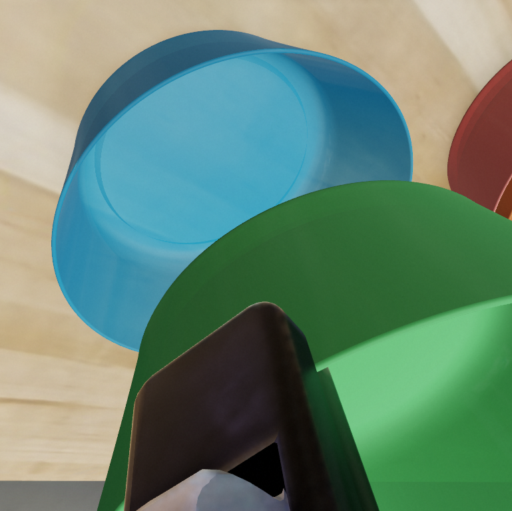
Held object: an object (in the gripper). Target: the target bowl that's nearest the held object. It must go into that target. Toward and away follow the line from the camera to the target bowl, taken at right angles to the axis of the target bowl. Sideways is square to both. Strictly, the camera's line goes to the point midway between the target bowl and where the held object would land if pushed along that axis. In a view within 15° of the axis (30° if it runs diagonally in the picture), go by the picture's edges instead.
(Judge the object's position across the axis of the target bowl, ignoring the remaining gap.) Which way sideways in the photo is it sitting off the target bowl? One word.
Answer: right
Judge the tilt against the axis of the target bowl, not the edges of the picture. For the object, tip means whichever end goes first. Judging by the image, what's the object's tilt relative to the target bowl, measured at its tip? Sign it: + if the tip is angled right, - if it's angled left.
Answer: 6°
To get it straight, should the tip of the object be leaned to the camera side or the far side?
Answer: Lean it 7° to the camera side.
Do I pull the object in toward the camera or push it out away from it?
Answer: Push it out away from the camera, 3.4 mm.
